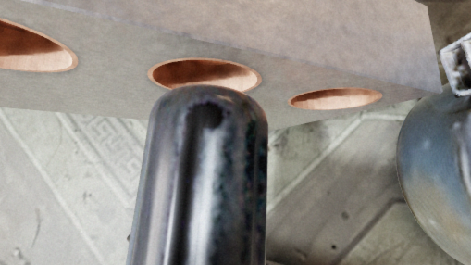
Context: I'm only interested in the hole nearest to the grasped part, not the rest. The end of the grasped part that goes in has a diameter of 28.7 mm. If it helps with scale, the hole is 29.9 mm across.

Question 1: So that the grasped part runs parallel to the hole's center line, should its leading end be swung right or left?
left

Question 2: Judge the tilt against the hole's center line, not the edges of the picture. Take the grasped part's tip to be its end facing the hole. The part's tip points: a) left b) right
b

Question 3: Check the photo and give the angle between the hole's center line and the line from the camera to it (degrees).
71°

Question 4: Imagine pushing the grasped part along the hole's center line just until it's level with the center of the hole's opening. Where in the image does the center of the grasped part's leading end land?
(213, 69)

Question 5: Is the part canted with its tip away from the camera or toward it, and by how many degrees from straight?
Tip away from the camera, 2°

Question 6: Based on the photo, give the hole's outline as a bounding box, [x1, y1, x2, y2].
[152, 60, 256, 94]

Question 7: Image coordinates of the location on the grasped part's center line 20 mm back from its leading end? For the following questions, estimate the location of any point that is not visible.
(203, 178)

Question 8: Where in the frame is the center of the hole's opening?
(205, 80)

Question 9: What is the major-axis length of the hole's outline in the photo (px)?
105 px

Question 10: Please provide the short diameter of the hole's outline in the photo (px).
34 px

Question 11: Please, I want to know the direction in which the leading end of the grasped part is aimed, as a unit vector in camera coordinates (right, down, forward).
[0.08, -0.95, 0.29]

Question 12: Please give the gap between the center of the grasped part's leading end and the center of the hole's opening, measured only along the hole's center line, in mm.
7.2 mm

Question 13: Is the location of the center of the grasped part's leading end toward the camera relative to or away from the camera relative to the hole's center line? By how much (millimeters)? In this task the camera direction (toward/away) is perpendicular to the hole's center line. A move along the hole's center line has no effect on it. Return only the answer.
toward, 8.8 mm

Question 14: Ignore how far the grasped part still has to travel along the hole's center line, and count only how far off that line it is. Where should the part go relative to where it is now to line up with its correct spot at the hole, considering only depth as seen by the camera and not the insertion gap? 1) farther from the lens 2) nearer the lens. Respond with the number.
1

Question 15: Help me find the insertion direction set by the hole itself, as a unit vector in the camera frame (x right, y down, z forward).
[0.02, -0.97, 0.25]

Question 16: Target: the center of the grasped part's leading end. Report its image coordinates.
(212, 96)
